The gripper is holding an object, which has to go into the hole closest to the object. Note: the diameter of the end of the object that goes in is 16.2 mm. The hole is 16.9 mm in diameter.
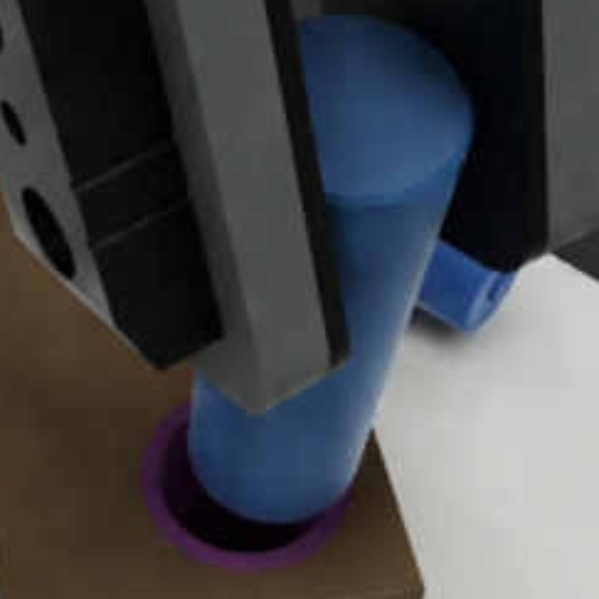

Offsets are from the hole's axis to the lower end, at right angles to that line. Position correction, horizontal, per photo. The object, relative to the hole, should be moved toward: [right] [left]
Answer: Left
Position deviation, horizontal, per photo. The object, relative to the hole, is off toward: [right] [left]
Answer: Right
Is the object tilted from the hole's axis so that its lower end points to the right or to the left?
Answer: Left
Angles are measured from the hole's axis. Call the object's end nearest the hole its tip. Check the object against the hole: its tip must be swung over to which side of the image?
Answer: Right
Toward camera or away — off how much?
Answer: 0.6 mm away from the camera.
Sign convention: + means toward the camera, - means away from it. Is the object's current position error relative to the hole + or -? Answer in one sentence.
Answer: The error is -.
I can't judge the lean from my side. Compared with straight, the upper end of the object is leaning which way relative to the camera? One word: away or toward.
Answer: toward
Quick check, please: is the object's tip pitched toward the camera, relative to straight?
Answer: No
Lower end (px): (272, 447)
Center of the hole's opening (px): (245, 474)
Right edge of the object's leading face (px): (358, 456)
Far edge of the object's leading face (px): (278, 374)
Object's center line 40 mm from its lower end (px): (329, 189)
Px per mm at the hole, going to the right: 10.4
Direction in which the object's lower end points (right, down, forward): [-0.01, 0.49, 0.87]
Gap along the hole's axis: 4.2 mm
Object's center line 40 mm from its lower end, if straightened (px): (298, 152)
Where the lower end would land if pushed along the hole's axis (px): (270, 470)
